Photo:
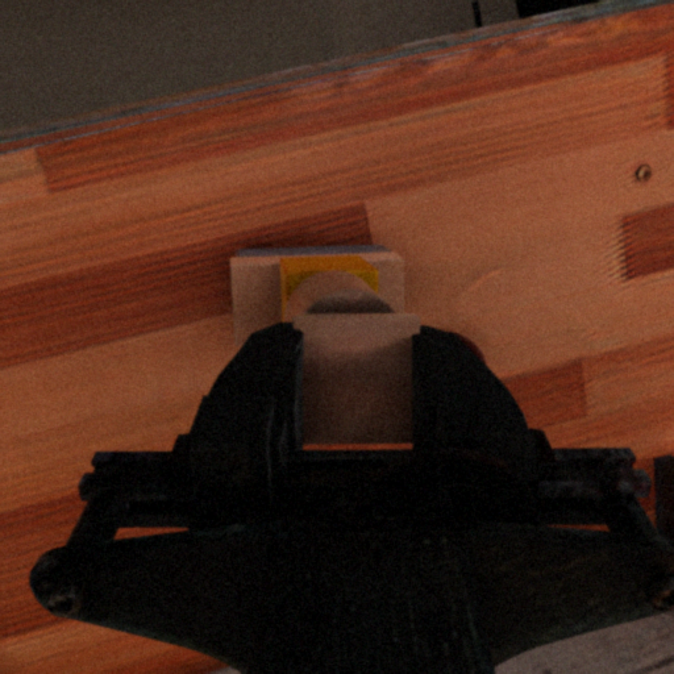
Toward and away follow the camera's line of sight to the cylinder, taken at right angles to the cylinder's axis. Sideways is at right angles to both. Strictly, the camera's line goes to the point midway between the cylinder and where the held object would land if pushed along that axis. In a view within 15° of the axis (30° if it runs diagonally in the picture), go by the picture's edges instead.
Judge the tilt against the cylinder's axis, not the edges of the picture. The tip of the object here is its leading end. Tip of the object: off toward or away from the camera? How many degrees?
Away, 14°

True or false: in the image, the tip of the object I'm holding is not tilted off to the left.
True

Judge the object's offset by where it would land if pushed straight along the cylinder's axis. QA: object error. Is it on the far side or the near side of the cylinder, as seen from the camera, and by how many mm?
Far side, 5.2 mm

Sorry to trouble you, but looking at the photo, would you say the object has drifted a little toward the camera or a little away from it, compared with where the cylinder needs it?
away

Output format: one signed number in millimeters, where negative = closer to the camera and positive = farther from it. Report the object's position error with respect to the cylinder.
5.2
